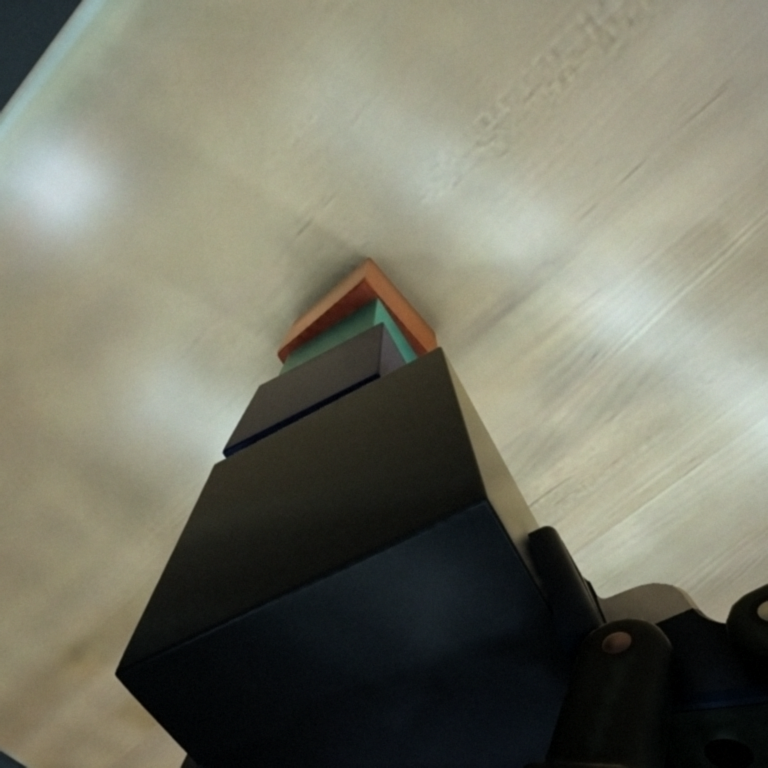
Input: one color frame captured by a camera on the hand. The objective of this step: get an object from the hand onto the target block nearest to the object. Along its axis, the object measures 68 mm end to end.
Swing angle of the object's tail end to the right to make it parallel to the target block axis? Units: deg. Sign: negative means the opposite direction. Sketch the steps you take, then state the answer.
Leading end at (386, 504)
50 mm back along its center line: (391, 646)
If it were straight, that would be at (381, 644)
The difference has a component of 11.0 px to the right
At about 5.2 px/mm, that's 11.0 / 5.2 = 2.1 mm
Its tail end leans asin(2.1 / 50) = 2° that way, so its leading end points to the left
So: -2
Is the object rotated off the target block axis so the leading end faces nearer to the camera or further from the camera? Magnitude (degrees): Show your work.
If it were straight, the object would be seen about 32° from end-on
It's seen about 33° from end-on
Its tail end leans 33 - 32 = 1° further from the camera, so its leading end points nearer to the camera
So: Nearer, 1 degree
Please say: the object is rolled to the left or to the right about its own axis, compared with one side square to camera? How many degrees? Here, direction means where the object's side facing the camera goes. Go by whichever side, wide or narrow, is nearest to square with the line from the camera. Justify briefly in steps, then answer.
Across its leading end, its midline runs from (281, 555) to (498, 450)
Square to the camera, that would run from (262, 509) to (509, 499)
So it's rolled about 27° to the left
So: Left, 27 degrees
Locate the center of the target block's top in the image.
(343, 485)
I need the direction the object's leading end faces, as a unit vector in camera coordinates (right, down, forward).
[-0.02, -0.37, 0.93]
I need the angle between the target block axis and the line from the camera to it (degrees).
31 degrees
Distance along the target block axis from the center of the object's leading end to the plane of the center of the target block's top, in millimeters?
8.7 mm
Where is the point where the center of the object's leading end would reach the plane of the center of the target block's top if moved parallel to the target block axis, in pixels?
(387, 487)
